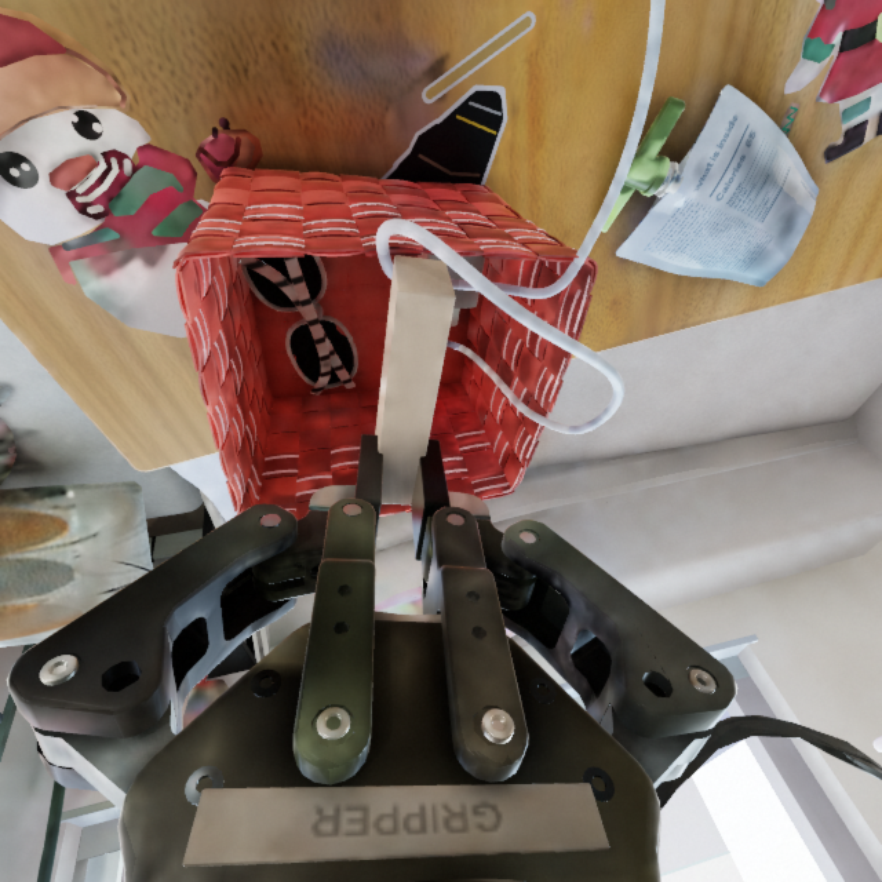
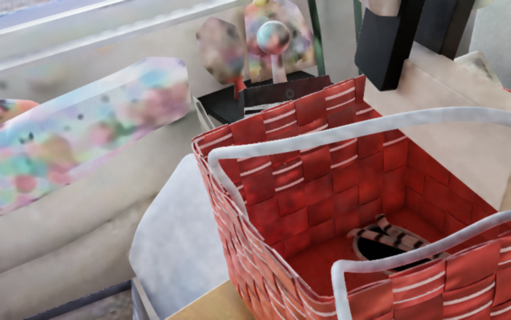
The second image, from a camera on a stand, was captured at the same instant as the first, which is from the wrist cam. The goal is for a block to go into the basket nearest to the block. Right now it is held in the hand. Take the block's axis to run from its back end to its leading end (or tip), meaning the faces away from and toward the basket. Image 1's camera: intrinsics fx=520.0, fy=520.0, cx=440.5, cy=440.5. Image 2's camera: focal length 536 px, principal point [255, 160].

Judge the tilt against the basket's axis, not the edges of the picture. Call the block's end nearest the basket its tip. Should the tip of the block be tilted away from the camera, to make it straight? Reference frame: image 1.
No
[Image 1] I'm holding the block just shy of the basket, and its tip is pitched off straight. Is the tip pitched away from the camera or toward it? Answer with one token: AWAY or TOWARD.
AWAY
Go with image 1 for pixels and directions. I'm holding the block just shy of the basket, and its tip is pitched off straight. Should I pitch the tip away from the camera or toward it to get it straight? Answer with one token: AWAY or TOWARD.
TOWARD
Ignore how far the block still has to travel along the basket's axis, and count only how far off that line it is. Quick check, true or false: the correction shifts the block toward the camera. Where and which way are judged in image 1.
False
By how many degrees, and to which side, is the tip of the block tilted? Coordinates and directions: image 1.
7° to the right
